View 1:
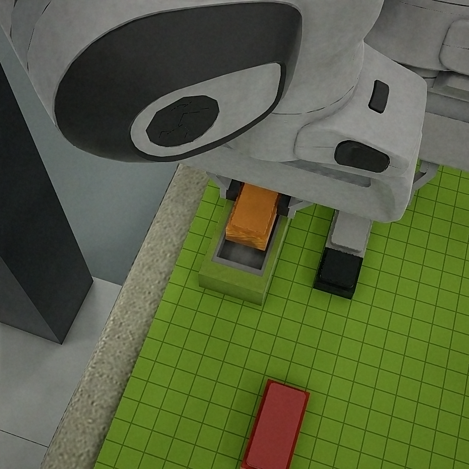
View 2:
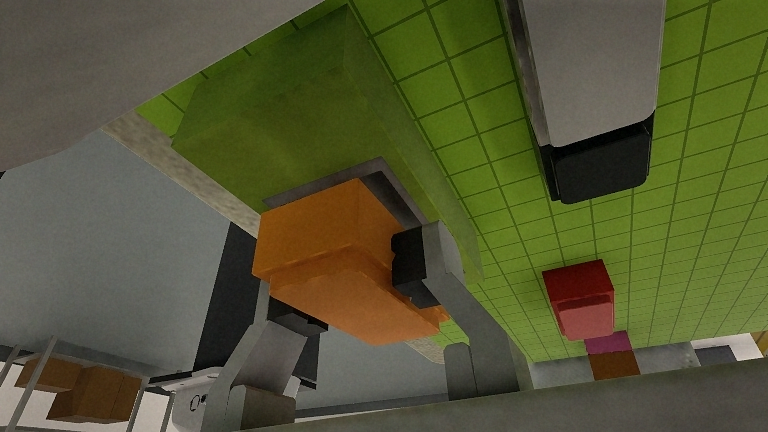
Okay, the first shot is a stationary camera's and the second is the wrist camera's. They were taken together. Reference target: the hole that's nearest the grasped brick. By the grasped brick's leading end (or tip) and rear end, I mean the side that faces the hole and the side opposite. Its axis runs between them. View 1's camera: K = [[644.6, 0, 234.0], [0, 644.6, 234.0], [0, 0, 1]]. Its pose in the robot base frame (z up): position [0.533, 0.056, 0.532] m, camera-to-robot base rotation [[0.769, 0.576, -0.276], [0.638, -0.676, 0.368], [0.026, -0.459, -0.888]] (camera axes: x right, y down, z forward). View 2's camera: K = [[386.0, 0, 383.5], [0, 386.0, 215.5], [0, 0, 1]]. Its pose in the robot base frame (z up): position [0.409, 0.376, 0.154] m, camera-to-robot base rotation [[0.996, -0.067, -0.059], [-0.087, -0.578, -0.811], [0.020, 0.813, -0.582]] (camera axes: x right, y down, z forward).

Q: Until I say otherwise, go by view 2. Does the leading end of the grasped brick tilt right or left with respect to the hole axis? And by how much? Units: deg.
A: left, 1°
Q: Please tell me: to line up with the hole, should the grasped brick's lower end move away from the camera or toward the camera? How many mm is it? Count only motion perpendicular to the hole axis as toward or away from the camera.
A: away, 10 mm
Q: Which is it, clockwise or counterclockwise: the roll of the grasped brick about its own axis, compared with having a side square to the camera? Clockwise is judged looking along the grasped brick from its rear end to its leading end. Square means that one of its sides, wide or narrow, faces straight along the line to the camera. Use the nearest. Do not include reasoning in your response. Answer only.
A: counterclockwise
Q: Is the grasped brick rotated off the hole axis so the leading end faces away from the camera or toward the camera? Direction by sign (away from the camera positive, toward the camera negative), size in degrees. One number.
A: -1
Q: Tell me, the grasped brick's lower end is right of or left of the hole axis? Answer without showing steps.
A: left
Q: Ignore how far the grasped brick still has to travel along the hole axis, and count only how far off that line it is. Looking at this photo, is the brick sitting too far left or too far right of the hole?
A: It's sitting too far left.
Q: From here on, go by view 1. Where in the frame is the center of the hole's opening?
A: (251, 226)
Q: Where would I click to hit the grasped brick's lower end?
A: (256, 210)
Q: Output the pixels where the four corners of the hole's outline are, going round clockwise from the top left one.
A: (243, 185), (285, 197), (260, 270), (216, 256)
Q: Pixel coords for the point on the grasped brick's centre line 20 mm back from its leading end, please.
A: (258, 198)
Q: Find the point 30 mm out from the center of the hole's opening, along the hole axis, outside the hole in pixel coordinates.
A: (253, 207)
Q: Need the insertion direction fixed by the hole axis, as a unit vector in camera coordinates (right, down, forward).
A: [-0.03, 0.46, 0.89]
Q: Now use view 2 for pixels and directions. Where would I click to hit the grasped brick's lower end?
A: (365, 246)
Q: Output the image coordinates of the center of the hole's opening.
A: (379, 242)
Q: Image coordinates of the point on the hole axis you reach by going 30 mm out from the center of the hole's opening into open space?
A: (380, 323)
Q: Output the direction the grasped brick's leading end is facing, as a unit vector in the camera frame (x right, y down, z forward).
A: [-0.04, -0.83, 0.56]
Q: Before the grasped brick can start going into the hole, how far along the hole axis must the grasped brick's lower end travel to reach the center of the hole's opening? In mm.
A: 8 mm
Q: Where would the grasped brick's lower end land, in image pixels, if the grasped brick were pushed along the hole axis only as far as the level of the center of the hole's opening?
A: (365, 227)
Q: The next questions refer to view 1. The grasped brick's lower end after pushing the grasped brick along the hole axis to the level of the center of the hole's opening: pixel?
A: (256, 215)
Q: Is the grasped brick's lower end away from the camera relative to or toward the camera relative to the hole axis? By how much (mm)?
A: away, 11 mm
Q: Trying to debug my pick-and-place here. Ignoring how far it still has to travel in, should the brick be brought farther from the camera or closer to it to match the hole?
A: Closer
